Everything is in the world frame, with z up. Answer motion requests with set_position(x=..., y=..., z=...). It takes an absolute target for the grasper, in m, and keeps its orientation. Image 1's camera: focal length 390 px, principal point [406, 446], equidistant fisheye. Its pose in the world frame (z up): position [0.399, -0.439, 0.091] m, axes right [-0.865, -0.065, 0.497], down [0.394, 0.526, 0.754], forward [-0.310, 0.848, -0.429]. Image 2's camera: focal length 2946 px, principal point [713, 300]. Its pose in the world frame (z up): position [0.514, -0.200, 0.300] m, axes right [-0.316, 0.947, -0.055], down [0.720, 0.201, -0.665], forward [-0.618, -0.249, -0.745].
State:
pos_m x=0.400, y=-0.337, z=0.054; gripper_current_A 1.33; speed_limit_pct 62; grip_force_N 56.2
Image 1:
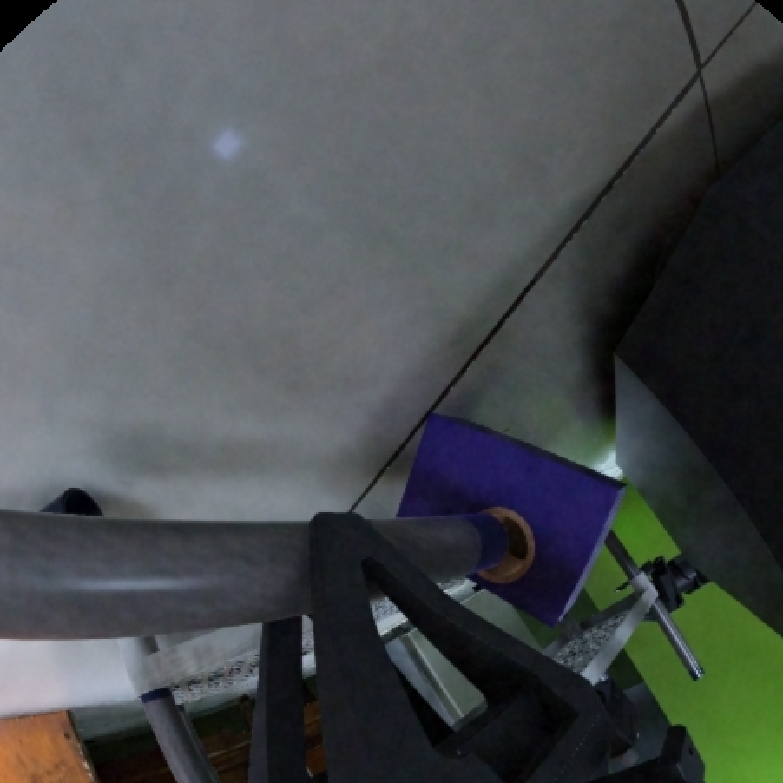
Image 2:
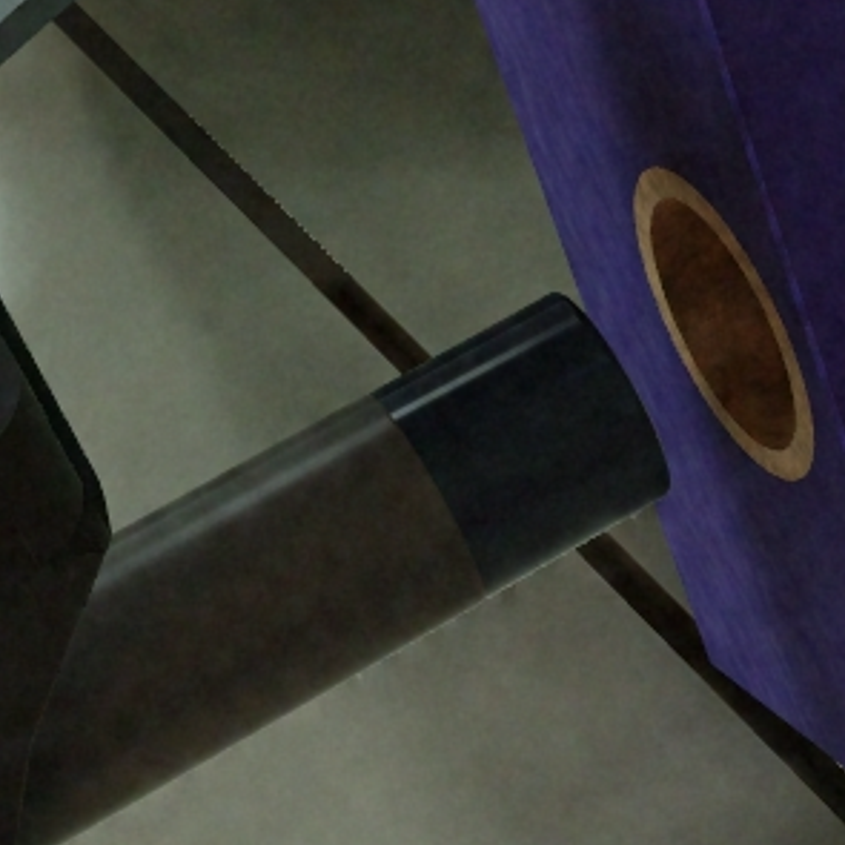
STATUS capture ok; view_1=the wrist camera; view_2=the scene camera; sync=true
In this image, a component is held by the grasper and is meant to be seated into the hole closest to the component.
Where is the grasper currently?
x=0.400, y=-0.337, z=0.054

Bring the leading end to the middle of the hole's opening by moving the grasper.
set_position(x=0.392, y=-0.328, z=0.058)

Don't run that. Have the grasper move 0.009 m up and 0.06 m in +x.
set_position(x=0.460, y=-0.337, z=0.063)
